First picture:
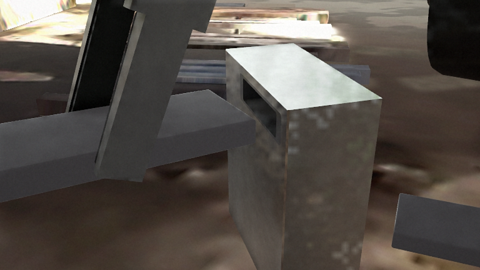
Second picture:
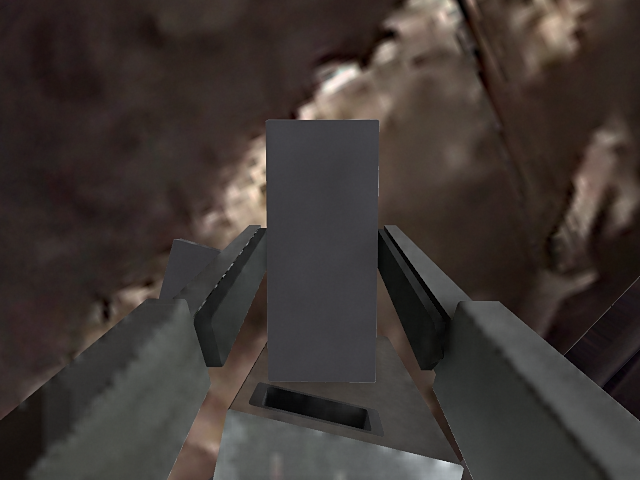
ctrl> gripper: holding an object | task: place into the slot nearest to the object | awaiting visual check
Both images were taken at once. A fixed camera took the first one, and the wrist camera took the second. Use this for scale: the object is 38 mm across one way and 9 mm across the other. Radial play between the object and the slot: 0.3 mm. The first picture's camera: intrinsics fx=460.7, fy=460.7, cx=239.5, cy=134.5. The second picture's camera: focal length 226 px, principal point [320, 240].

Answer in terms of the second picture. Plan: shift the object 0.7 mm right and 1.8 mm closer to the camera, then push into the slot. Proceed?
Not yet. Swing the object's back end 11.6° right and 2.6° farther from the camera, pivoting on its leading end. Then make that move, and slide it straight in.
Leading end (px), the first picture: [231, 114]
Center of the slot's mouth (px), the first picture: [258, 105]
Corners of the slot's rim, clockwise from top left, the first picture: [243, 77], [276, 112], [275, 138], [243, 99]
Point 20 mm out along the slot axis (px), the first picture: [206, 111]
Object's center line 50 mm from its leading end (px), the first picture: [94, 140]
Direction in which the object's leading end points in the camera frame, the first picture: [0.88, -0.19, 0.44]
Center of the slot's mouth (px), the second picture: [316, 407]
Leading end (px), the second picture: [321, 375]
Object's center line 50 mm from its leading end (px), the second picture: [322, 239]
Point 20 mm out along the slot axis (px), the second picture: [328, 353]
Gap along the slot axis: 10.7 mm
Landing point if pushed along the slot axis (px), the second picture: [315, 403]
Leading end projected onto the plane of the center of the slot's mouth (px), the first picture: [258, 110]
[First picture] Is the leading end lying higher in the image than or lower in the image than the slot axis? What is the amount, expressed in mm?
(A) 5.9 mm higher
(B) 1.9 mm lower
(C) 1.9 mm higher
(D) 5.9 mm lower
B
